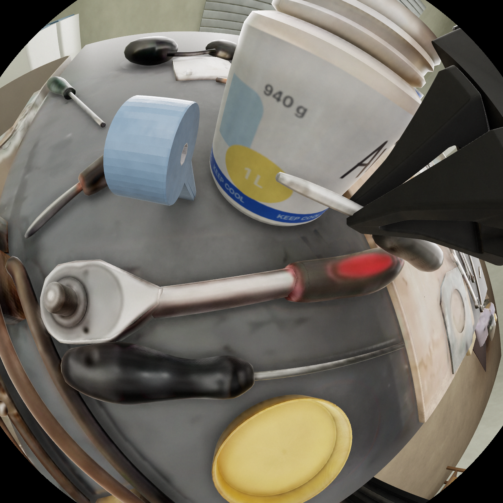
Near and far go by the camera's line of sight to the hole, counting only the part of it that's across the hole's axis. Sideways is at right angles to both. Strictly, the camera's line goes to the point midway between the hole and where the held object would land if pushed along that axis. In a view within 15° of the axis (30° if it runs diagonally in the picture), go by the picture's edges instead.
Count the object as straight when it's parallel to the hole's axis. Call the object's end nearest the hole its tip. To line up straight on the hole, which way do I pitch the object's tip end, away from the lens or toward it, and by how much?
Away from the lens, 8°

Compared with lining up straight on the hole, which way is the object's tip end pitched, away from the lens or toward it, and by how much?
Toward the lens, 8°

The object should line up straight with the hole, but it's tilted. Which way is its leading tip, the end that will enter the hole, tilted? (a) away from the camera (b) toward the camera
b

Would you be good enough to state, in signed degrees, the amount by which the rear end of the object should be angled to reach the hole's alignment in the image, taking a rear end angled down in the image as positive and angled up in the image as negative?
-5°
